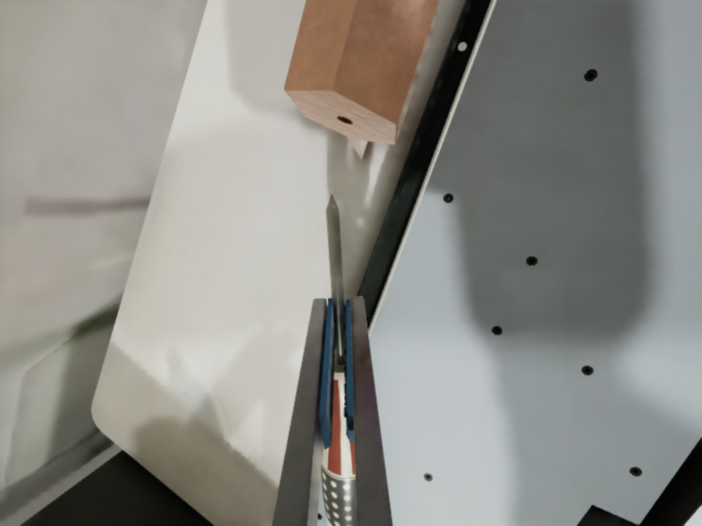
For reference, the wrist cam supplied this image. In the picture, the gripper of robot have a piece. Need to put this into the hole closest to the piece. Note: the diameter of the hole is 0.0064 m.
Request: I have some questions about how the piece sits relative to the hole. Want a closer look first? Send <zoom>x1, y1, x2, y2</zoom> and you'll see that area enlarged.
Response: <zoom>230, 80, 450, 300</zoom>
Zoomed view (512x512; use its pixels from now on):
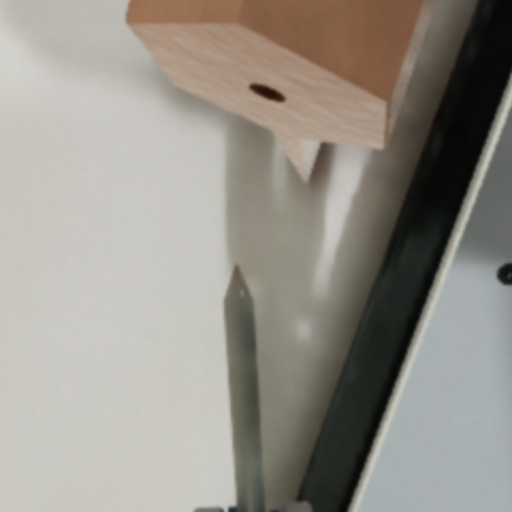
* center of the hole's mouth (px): (267, 92)
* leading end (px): (236, 261)
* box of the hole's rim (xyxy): [248, 83, 286, 101]
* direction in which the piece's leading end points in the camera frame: [-0.04, -0.97, -0.23]
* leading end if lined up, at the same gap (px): (219, 254)
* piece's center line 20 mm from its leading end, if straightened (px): (203, 367)
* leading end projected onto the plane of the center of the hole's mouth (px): (284, 103)

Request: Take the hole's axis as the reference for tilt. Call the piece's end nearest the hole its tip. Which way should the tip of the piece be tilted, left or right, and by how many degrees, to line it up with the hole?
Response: Right, 21 degrees

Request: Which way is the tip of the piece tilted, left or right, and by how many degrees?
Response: Left, 21 degrees

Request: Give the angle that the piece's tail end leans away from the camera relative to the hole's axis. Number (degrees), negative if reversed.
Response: 0
